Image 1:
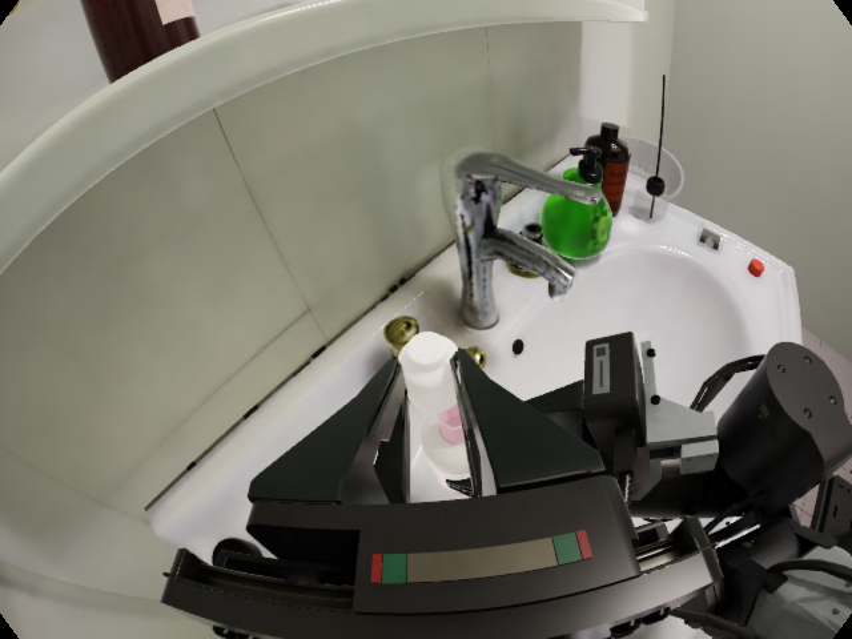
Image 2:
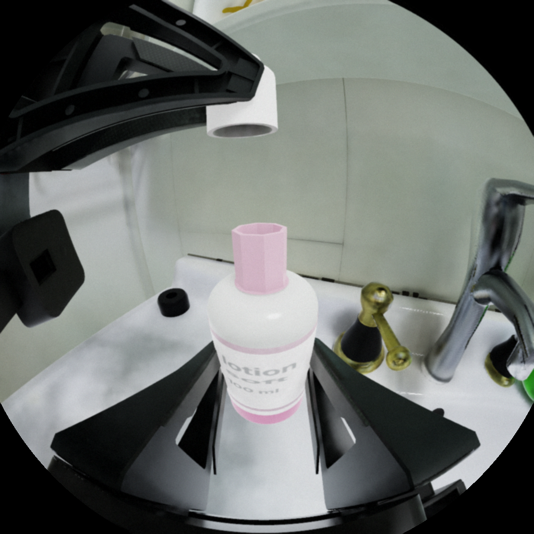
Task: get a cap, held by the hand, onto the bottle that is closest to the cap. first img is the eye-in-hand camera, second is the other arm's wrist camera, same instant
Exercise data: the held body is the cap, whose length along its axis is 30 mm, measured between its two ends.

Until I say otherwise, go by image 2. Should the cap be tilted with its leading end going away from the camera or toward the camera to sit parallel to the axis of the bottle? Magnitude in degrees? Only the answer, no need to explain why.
toward, 1°
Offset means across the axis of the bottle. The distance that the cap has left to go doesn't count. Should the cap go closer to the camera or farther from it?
Closer
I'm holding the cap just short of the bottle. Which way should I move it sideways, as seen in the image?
Right.
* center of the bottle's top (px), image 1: (454, 413)
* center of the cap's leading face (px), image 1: (434, 387)
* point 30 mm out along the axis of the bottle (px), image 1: (449, 383)
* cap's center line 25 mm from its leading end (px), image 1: (427, 353)
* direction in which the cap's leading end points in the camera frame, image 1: [0.13, 0.63, 0.77]
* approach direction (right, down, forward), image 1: [0.14, 0.64, 0.76]
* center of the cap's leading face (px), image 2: (242, 131)
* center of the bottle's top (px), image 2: (259, 228)
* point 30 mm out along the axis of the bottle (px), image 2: (255, 137)
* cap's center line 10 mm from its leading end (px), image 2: (241, 105)
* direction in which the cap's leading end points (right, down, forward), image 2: [0.04, 0.90, 0.43]
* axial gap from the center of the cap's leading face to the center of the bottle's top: 33.5 mm
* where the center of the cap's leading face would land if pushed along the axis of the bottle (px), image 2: (246, 225)
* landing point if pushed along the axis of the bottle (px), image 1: (442, 419)
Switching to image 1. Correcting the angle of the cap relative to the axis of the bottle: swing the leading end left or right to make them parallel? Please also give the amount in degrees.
right, 1°
